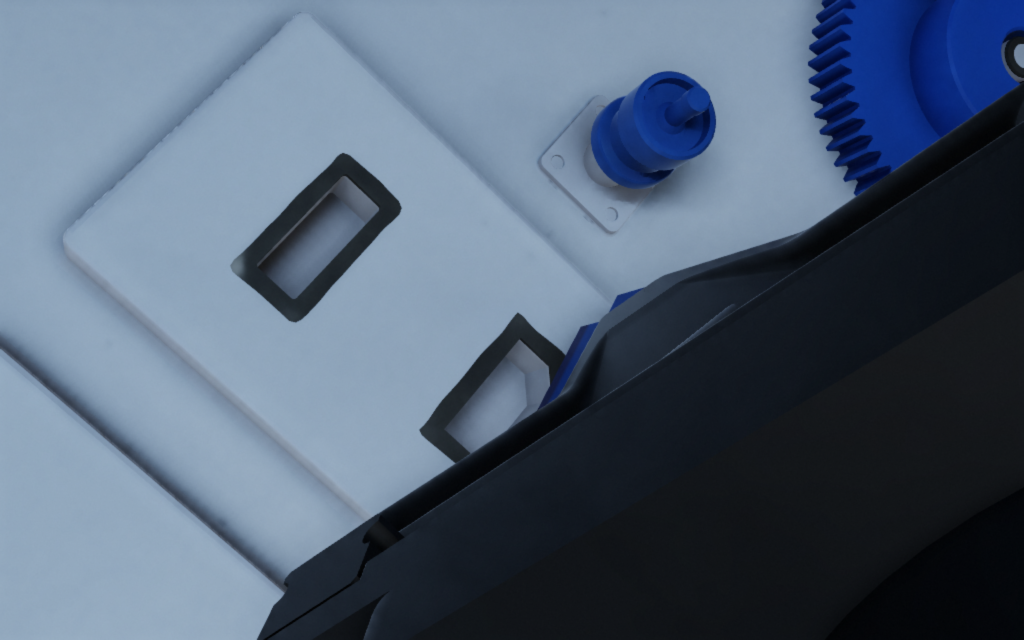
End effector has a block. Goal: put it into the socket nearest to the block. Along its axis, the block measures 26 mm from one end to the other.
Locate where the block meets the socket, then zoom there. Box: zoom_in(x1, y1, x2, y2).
zoom_in(360, 230, 740, 610)
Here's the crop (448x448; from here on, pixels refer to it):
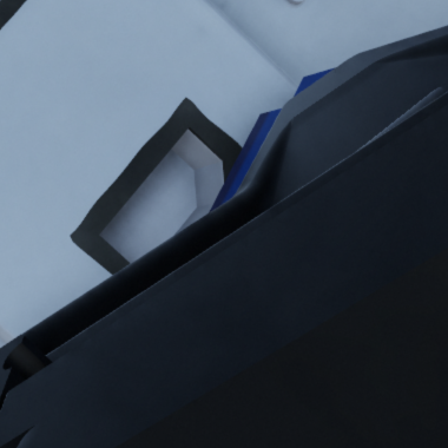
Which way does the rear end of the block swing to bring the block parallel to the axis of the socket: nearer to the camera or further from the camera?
nearer
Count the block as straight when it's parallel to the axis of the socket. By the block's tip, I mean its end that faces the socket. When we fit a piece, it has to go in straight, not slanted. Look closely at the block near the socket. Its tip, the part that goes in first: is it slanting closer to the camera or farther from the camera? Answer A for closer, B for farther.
A
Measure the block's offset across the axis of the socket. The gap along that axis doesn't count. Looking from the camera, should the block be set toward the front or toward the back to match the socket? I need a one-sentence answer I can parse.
It should be set toward the front.
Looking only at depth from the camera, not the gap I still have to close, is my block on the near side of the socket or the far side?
It's on the far side.
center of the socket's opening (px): [172, 207]
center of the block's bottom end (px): [255, 183]
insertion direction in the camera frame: [-0.33, 0.15, 0.93]
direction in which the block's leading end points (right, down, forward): [-0.52, 0.16, 0.84]
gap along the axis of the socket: 4.3 mm
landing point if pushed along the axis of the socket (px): [242, 187]
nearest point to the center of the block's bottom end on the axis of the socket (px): [184, 204]
